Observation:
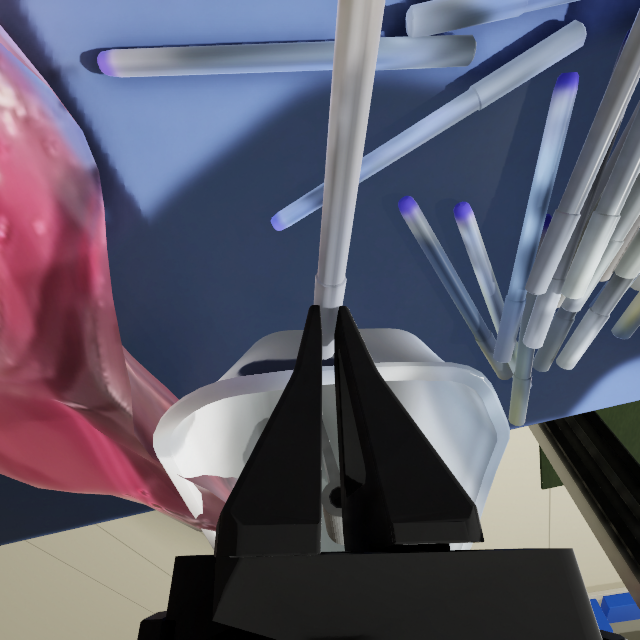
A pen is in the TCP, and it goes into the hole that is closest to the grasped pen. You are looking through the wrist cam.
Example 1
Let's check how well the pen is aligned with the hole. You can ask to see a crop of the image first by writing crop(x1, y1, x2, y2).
crop(150, 250, 480, 580)
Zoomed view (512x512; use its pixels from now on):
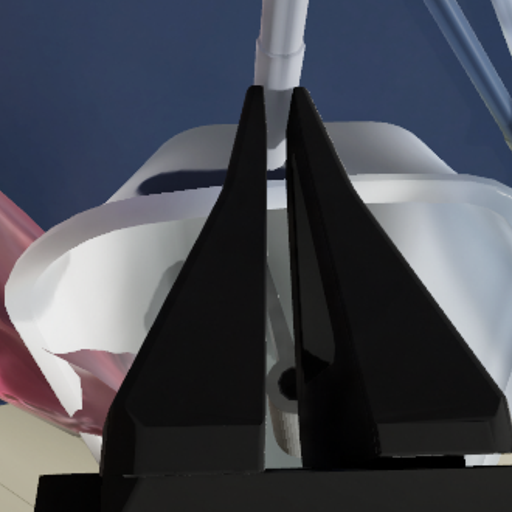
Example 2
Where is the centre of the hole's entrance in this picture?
[295, 383]
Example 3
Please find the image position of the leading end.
[268, 158]
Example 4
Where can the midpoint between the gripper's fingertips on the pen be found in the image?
[275, 98]
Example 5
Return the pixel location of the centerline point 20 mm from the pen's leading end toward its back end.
[273, 109]
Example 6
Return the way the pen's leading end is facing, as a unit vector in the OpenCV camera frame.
[-0.06, 0.66, 0.75]
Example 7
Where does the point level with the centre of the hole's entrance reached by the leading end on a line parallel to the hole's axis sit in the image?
[295, 377]
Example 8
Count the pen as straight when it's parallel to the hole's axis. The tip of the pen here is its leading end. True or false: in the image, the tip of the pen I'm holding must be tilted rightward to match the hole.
True
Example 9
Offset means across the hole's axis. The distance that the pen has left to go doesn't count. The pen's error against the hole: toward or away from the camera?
Away
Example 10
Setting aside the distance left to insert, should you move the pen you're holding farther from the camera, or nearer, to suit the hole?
Nearer
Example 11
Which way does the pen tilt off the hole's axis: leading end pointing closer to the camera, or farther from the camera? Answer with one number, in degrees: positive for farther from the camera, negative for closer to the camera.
14
